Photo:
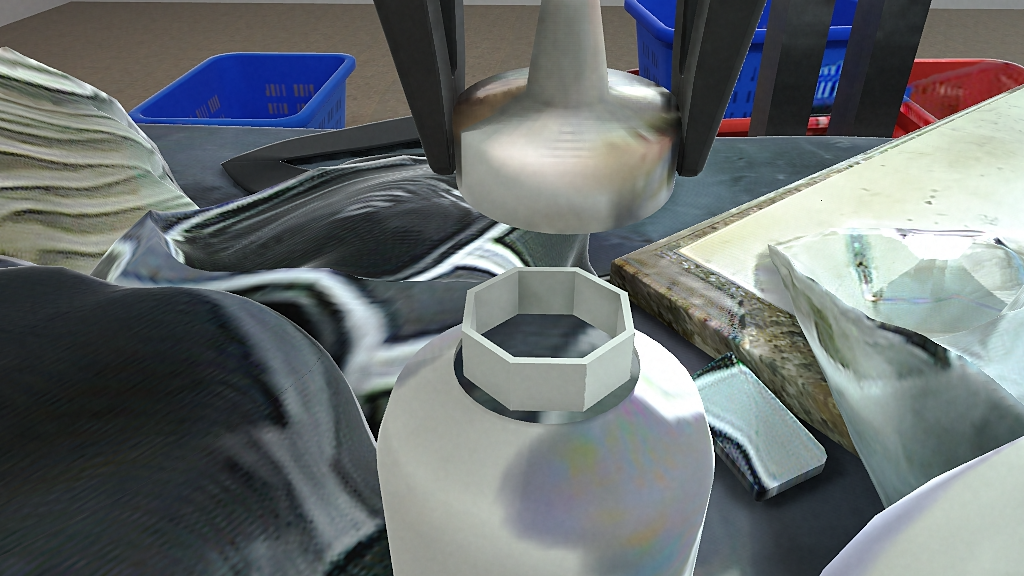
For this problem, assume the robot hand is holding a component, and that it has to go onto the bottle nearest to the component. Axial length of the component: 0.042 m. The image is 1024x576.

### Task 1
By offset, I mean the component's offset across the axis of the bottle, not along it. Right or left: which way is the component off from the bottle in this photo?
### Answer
It's off to the right.
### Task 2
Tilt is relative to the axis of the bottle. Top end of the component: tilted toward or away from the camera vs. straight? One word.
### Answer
toward
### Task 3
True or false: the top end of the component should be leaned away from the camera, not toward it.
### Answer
True
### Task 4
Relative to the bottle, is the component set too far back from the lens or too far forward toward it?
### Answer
Too far back from the lens, 10 mm.
